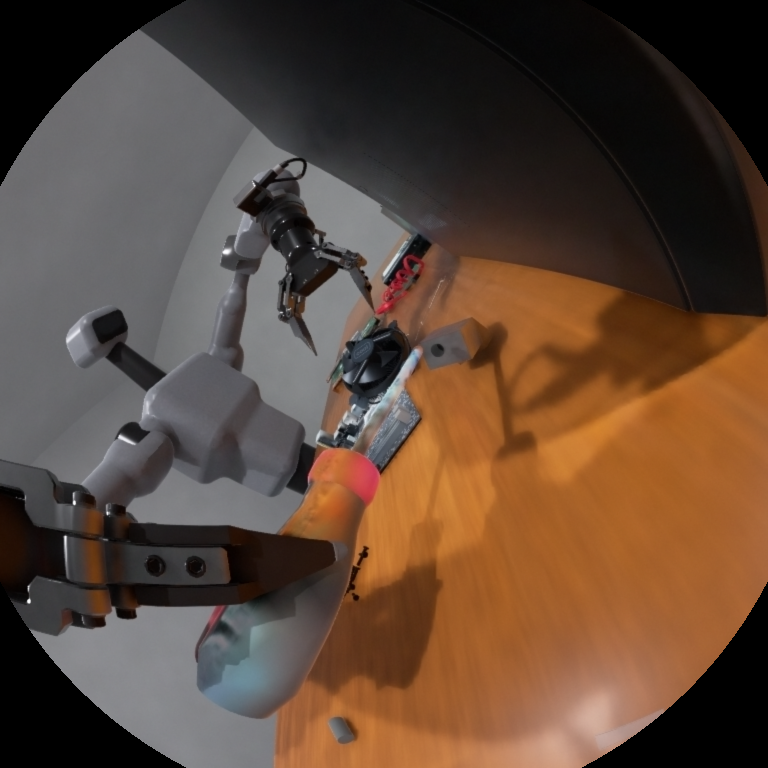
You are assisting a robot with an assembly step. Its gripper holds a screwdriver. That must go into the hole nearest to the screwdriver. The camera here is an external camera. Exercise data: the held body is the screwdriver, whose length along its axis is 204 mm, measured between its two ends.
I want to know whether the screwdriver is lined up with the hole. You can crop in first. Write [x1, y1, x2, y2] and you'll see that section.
[380, 270, 480, 370]
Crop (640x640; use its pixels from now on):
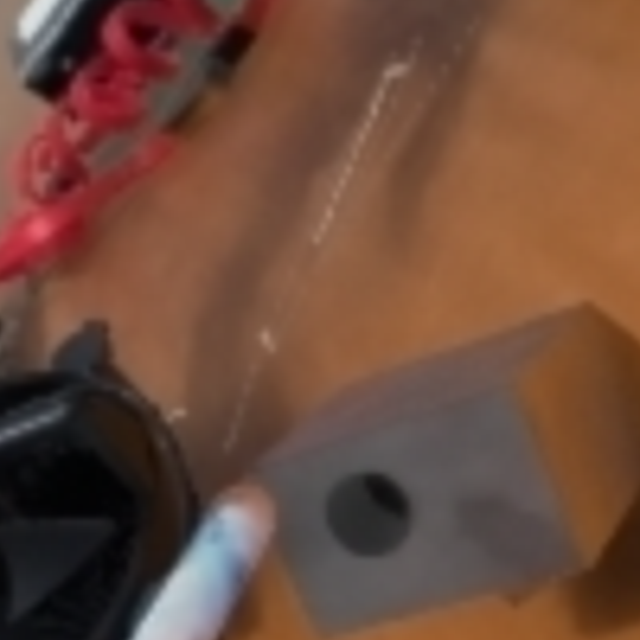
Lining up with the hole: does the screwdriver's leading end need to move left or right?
Right
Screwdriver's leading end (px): (247, 506)
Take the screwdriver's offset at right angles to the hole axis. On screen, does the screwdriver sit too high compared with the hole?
Yes
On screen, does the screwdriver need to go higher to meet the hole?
No
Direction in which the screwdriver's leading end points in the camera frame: [0.32, -0.60, 0.73]
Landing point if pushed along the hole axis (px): (313, 446)
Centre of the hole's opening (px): (368, 514)
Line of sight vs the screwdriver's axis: 34°
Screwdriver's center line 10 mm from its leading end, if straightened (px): (207, 542)
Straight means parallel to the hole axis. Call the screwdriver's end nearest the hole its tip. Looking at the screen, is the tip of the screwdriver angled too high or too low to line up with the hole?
Too high
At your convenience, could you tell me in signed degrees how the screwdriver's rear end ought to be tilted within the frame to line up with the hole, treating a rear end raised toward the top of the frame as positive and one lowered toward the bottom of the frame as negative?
+8°
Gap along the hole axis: 18.6 mm
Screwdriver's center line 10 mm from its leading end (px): (223, 558)
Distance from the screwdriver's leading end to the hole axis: 9.6 mm
